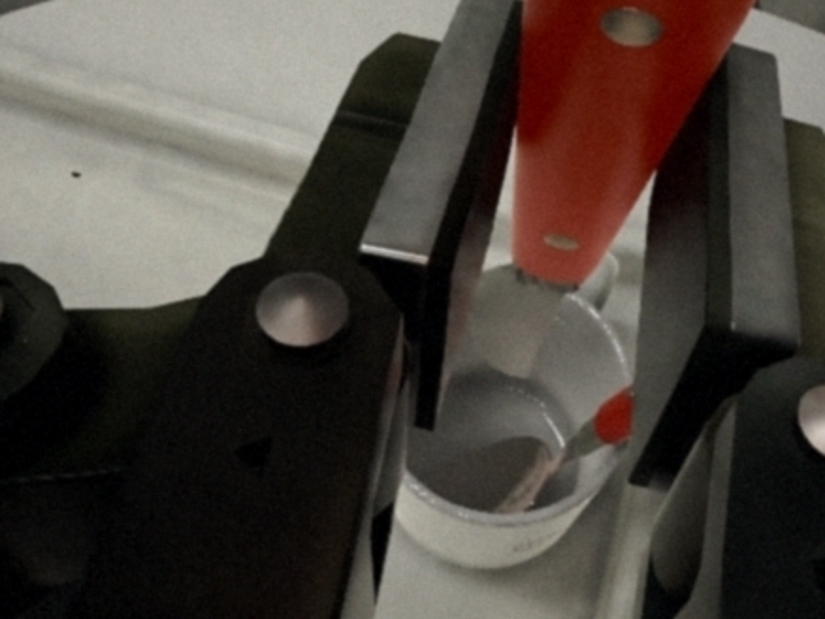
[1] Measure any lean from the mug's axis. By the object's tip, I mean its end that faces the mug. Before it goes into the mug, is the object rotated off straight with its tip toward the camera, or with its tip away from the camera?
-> It's rotated with its tip away from the camera.
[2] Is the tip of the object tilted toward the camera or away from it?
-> away
